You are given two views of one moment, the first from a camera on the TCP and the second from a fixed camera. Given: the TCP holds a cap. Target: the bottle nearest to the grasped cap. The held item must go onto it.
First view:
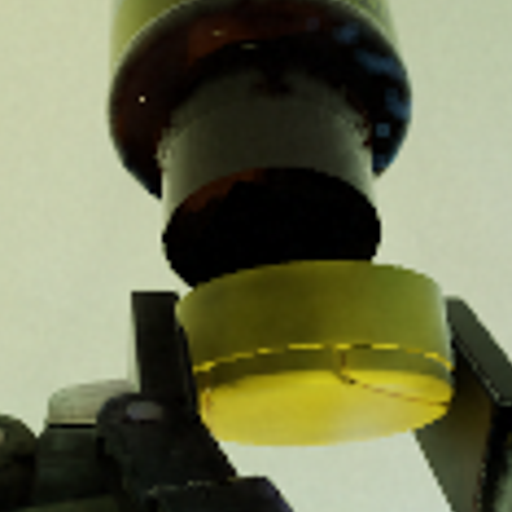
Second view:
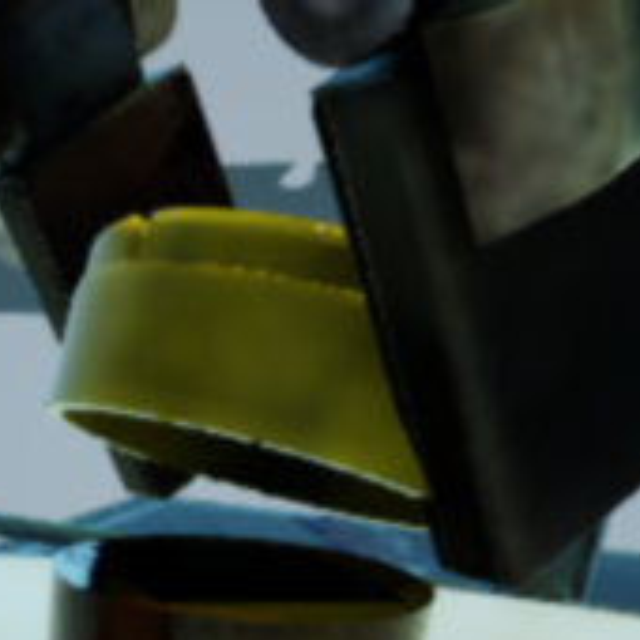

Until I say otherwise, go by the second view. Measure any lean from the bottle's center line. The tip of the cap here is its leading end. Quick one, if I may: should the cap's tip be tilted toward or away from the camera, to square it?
Away
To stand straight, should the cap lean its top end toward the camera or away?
toward
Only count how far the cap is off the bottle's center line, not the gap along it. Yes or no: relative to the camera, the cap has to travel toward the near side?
Yes
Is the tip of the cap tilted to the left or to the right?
The tip is tilted to the left.
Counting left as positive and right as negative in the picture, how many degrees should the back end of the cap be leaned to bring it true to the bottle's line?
12°
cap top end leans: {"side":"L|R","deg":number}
{"side":"R","deg":12}
